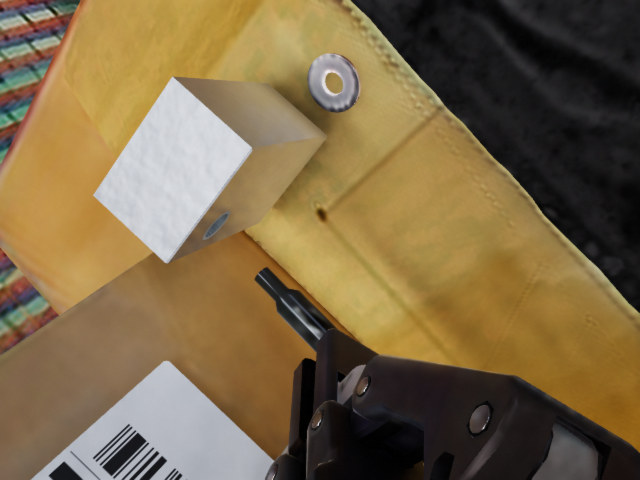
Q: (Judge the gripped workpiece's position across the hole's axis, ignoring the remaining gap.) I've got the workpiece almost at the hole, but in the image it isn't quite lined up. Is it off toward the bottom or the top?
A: bottom
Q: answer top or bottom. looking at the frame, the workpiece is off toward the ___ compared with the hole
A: bottom
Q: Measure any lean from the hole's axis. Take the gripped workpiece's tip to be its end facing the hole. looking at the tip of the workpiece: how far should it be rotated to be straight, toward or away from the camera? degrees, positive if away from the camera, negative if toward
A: -9°
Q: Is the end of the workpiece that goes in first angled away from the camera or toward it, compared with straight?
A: away
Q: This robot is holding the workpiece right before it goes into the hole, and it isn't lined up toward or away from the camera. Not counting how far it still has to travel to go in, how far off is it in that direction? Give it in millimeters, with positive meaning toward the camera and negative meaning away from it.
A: +7.5 mm
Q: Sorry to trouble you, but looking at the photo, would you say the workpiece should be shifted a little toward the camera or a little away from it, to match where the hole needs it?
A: away
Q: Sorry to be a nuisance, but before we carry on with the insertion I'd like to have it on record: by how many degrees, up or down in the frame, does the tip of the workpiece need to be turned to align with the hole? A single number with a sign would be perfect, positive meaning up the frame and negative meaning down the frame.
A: -3°
